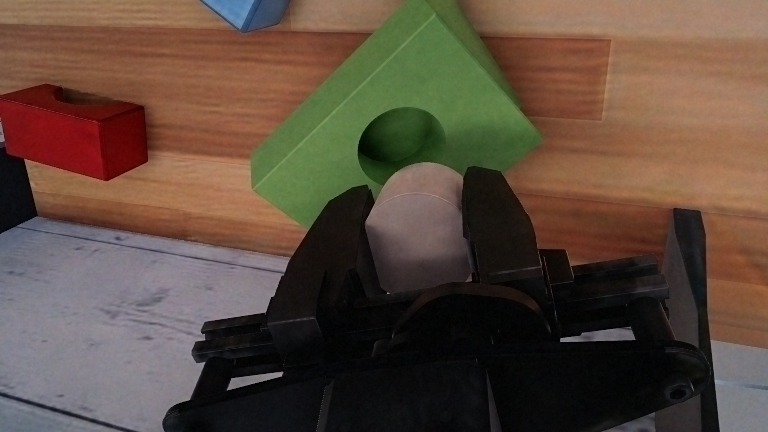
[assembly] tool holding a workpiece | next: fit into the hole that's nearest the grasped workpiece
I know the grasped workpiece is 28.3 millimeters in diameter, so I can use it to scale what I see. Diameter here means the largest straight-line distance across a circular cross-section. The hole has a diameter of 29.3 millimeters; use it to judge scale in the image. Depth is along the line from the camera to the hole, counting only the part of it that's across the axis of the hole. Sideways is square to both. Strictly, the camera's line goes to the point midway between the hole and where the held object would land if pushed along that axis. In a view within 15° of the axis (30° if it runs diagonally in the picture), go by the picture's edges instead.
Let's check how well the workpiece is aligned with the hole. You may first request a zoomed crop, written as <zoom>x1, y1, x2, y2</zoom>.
<zoom>290, 50, 580, 340</zoom>
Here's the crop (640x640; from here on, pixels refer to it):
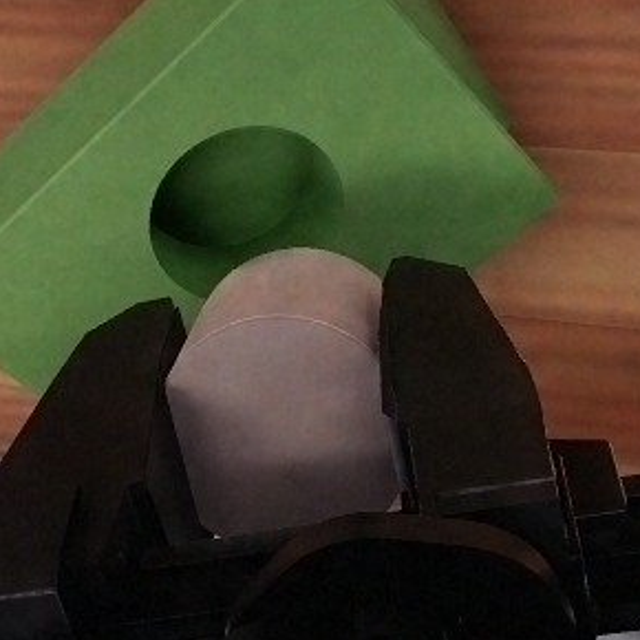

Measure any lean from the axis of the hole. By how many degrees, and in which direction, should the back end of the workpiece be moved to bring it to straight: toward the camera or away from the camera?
22°, away from the camera

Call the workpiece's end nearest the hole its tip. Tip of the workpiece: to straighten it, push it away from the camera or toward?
Toward

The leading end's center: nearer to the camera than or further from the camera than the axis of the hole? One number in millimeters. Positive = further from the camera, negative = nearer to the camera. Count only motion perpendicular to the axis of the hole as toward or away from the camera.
+2.4

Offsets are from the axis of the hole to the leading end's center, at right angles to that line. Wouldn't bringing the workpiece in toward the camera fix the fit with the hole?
Yes
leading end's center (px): (302, 353)
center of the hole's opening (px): (247, 218)
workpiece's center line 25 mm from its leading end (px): (285, 425)
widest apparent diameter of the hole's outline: 201 px
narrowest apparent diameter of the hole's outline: 171 px
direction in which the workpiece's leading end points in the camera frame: [0.14, -0.33, 0.93]

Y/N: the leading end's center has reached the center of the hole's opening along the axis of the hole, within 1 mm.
no
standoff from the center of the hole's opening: 32.1 mm
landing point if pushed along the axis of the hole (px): (248, 233)
